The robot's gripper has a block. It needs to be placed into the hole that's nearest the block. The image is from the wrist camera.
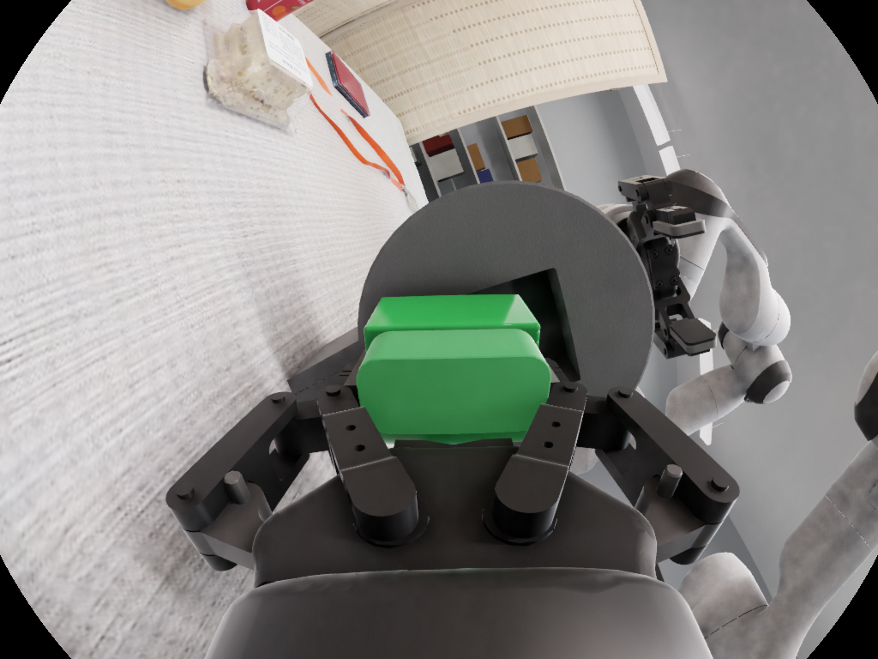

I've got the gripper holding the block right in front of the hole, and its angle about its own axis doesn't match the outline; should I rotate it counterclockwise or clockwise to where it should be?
Rotate it 19° counterclockwise.
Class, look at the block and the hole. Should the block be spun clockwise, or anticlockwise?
anticlockwise
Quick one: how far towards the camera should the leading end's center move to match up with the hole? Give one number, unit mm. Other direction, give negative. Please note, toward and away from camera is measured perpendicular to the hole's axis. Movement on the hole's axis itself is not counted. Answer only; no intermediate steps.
1.2
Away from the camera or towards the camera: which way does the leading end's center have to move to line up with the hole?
Towards
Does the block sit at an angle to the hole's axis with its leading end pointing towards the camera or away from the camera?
Towards
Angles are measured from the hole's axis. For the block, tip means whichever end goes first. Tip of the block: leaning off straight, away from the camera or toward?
Toward
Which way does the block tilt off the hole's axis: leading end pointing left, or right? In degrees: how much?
6 degrees left
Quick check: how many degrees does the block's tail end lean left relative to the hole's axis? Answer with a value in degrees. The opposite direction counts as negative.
-6
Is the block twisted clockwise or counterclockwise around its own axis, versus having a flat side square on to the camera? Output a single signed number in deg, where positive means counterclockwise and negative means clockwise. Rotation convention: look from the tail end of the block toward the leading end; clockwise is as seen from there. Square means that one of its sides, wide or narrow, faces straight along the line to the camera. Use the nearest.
-2
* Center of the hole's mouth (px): [510, 344]
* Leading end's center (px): [451, 359]
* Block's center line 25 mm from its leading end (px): [452, 386]
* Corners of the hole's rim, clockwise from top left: [430, 305], [555, 266], [581, 380], [470, 410]
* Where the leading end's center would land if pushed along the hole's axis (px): [454, 346]
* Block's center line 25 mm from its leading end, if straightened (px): [446, 384]
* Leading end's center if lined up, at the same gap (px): [513, 357]
